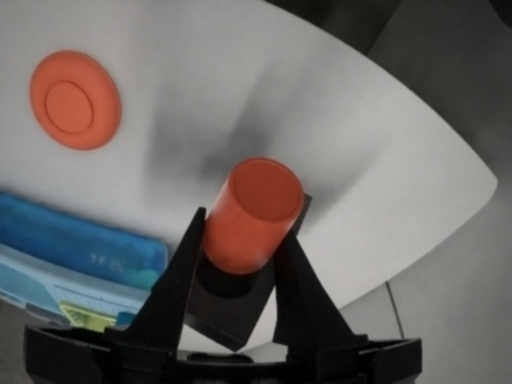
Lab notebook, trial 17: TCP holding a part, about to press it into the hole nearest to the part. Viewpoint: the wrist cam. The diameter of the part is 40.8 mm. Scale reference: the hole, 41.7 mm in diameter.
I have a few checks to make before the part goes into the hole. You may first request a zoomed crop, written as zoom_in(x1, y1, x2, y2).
zoom_in(40, 110, 300, 370)
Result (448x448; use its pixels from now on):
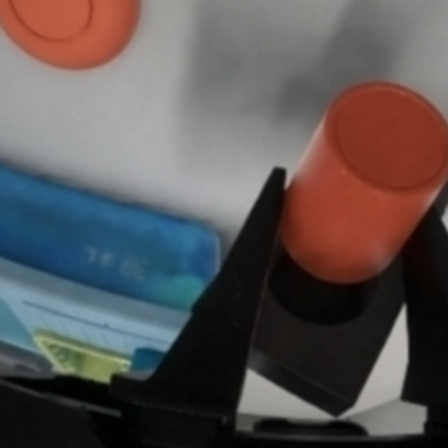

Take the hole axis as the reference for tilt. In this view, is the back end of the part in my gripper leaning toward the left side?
No

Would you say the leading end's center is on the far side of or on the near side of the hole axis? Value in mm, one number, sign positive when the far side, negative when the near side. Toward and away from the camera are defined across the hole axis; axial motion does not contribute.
4.8

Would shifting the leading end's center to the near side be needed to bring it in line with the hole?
Yes

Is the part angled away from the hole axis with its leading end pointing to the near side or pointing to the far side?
Far side
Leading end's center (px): x=341, y=222
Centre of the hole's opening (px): x=322, y=272
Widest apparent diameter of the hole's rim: 114 px
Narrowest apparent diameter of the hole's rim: 98 px
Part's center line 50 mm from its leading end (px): x=388, y=141
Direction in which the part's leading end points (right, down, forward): [-0.27, 0.52, 0.81]
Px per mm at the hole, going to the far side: 2.4
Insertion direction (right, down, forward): [-0.26, 0.68, 0.68]
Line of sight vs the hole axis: 29 degrees
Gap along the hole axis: 27.1 mm
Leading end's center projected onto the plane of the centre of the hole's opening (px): x=326, y=261
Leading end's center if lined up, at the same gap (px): x=337, y=233
